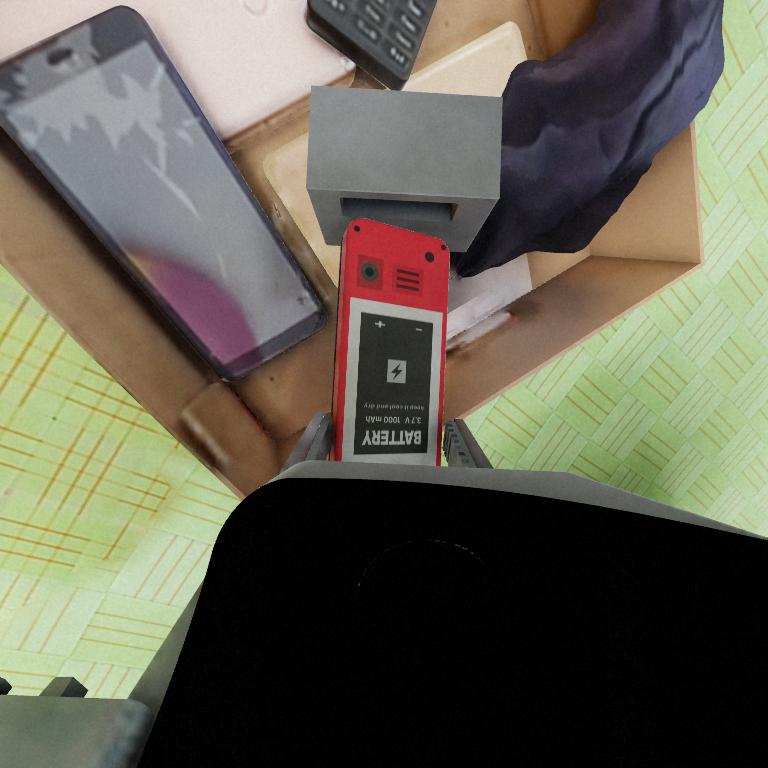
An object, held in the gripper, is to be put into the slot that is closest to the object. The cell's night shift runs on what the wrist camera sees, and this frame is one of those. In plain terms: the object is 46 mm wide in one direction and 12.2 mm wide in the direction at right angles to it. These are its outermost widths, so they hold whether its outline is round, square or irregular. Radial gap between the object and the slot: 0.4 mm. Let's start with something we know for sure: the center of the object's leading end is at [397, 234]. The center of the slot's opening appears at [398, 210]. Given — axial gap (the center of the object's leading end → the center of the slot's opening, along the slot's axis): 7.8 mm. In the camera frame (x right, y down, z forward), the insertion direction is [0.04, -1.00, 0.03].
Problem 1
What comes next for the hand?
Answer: Twist the object 21° counterclockwise, as seen from its tail end. Move the object 4.2 mm towards the camera. Then guide it straight in.
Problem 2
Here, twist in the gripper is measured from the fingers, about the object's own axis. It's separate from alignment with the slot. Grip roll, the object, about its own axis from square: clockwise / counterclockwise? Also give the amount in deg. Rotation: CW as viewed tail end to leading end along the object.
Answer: Clockwise, 21°
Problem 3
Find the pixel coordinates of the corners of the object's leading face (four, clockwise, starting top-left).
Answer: [355, 214], [446, 239], [431, 250], [347, 229]
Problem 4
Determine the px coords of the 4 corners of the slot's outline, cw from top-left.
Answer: [339, 197], [459, 203], [451, 222], [342, 216]
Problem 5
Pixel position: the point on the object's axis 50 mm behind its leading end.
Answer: [391, 351]
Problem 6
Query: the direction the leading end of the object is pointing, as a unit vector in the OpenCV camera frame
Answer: [0.05, -1.00, 0.04]
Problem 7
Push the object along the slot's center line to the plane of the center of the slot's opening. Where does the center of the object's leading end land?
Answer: [398, 216]
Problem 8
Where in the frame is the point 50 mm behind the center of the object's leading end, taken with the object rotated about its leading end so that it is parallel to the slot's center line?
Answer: [392, 351]
